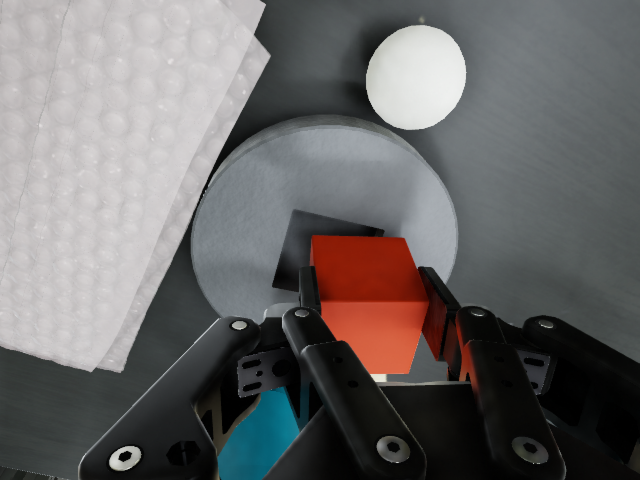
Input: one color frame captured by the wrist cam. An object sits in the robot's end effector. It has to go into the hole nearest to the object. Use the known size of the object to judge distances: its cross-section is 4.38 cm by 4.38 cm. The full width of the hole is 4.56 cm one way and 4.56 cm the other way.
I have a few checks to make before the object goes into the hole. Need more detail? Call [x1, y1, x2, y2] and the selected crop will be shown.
[250, 140, 520, 410]
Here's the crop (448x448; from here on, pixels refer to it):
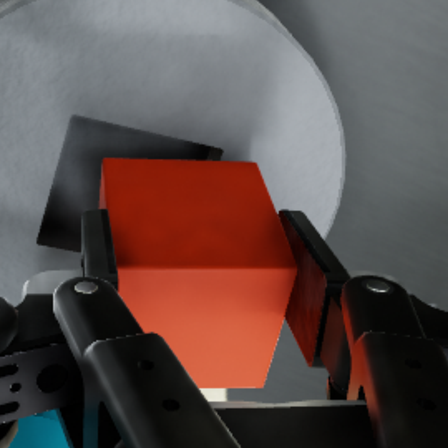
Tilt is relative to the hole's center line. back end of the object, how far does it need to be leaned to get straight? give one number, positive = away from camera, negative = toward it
-6°
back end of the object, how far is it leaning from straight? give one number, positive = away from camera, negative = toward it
+6°
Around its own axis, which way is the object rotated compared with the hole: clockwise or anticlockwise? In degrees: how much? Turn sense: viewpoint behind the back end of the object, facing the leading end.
Anticlockwise, 12°
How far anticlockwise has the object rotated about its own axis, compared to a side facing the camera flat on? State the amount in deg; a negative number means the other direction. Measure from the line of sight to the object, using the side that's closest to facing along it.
-15
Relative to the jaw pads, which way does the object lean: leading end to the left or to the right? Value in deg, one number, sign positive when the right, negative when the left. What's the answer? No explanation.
-1
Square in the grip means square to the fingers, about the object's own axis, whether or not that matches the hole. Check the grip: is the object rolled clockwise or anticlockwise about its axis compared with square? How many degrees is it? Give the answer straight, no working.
Clockwise, 1°
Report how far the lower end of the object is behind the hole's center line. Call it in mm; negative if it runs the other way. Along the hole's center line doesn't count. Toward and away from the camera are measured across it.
7
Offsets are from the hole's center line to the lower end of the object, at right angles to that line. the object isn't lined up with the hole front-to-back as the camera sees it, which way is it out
back, away from the camera
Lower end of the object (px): (171, 219)
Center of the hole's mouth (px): (127, 198)
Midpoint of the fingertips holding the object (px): (189, 242)
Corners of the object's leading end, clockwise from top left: (102, 156), (257, 160), (231, 273), (94, 272)
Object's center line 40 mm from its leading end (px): (191, 321)
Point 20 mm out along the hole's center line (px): (132, 237)
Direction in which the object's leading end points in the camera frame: [-0.06, -0.57, 0.82]
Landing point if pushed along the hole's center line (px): (169, 210)
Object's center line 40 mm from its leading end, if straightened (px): (192, 310)
